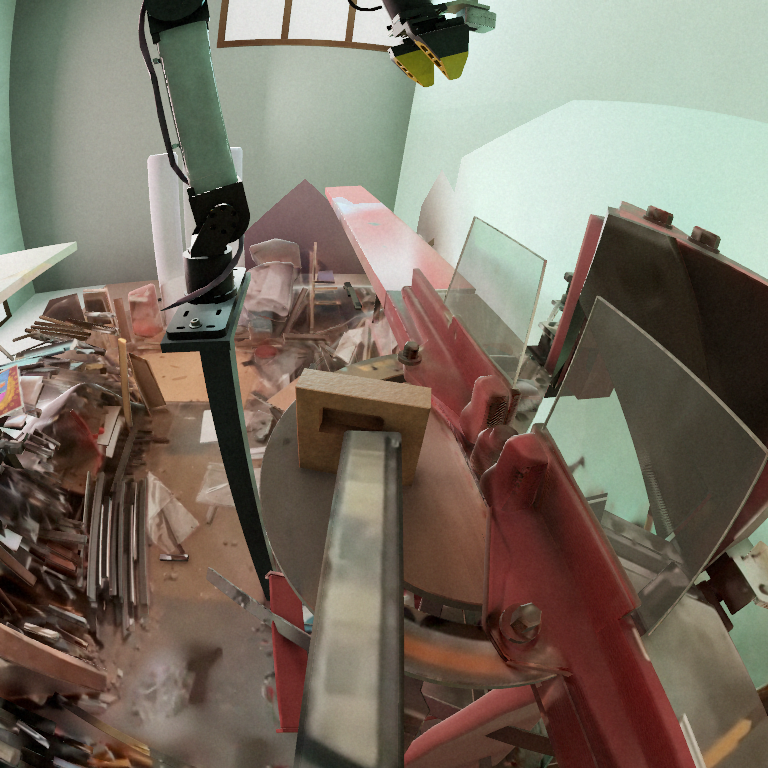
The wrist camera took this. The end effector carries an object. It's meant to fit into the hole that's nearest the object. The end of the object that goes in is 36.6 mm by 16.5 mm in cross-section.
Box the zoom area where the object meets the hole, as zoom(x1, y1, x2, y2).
zoom(220, 330, 480, 590)
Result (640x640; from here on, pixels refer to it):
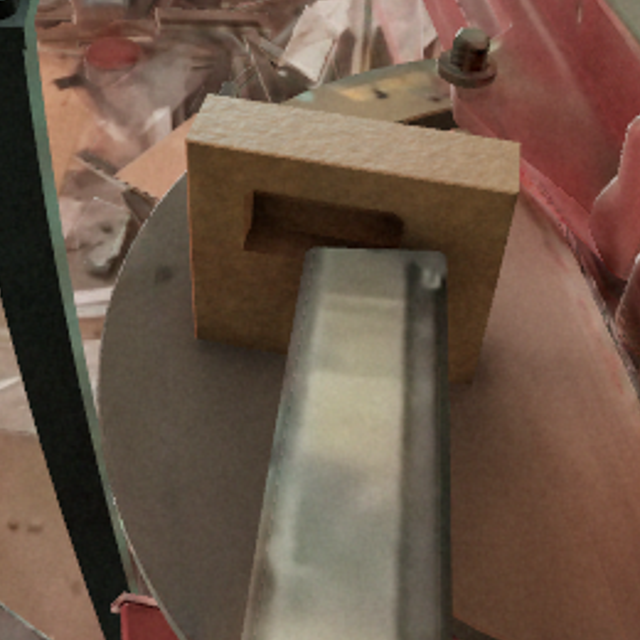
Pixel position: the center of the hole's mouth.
[320, 233]
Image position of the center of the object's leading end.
[374, 273]
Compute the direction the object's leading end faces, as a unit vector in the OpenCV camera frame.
[-0.04, -0.52, 0.85]
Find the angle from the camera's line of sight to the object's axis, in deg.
40°
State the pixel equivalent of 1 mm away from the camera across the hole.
2.9
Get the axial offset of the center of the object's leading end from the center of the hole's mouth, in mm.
5.4 mm
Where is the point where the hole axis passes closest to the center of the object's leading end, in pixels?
[316, 247]
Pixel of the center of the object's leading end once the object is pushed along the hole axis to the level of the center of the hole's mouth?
[376, 259]
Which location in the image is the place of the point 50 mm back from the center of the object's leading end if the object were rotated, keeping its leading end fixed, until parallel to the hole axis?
[342, 429]
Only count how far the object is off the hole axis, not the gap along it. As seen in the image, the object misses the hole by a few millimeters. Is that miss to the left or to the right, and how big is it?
To the right, 15.6 mm
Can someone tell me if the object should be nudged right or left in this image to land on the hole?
It should be nudged left.
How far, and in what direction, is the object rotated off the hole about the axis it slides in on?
2 degrees counterclockwise
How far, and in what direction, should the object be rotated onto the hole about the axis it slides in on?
2 degrees clockwise
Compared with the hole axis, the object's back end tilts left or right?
right
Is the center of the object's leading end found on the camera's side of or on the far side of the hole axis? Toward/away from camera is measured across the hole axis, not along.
far side
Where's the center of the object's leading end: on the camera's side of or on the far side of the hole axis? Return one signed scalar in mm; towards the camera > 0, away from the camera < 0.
-4.5
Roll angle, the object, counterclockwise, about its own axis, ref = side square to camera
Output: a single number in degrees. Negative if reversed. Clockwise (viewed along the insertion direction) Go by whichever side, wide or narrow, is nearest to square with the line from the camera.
-4
